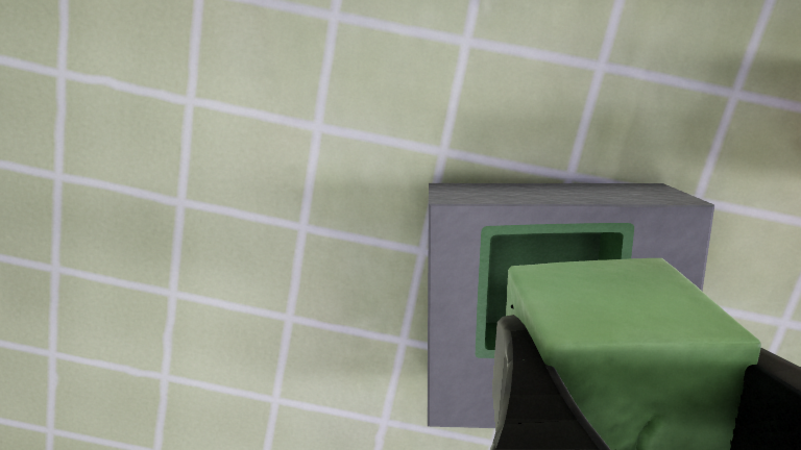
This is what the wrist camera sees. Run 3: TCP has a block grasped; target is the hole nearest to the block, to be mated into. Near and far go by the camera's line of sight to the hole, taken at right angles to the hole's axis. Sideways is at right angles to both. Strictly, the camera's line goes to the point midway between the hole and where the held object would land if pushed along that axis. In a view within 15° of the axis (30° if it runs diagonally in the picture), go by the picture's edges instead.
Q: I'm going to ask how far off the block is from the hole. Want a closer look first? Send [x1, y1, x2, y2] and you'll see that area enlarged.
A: [441, 90, 801, 450]
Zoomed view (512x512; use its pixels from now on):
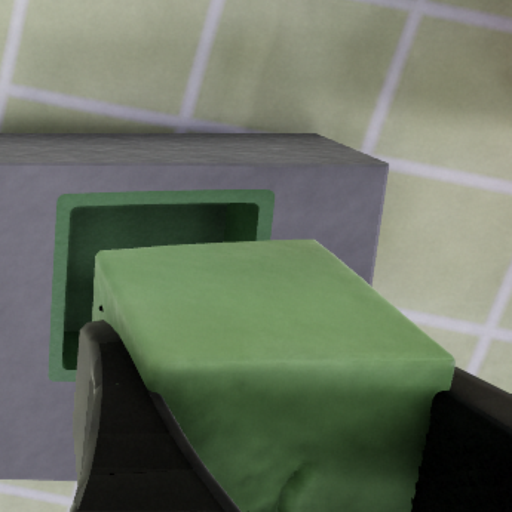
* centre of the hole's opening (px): (157, 289)
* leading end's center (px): (197, 341)
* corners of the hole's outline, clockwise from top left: (67, 201), (259, 203), (242, 373), (61, 369)
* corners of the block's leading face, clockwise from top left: (93, 243), (319, 239), (294, 431), (85, 435)
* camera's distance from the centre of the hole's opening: 17.5 cm
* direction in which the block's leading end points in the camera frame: [0.00, -0.29, 0.96]
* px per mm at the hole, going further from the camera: 4.2
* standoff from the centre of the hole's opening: 43.1 mm
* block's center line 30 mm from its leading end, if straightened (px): (263, 447)
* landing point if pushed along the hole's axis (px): (144, 254)
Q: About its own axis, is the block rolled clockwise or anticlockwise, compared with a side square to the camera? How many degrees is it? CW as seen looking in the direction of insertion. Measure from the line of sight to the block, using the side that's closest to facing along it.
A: clockwise, 34.4 degrees
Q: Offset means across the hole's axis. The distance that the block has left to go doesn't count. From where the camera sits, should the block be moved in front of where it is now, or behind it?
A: behind
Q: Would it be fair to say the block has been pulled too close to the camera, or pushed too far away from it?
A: pulled
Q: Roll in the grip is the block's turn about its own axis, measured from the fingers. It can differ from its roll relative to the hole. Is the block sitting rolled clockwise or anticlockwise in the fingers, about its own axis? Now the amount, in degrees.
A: anticlockwise, 0.1 degrees
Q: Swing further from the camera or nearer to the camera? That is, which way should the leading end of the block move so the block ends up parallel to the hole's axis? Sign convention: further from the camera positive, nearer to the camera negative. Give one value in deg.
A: +3.7
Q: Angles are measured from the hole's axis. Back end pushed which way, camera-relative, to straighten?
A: Toward the camera.
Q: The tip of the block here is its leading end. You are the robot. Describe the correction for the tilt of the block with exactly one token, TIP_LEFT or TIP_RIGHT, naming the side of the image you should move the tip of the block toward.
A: TIP_RIGHT
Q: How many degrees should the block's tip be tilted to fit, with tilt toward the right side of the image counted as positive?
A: 1.7°
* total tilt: 4.0 degrees
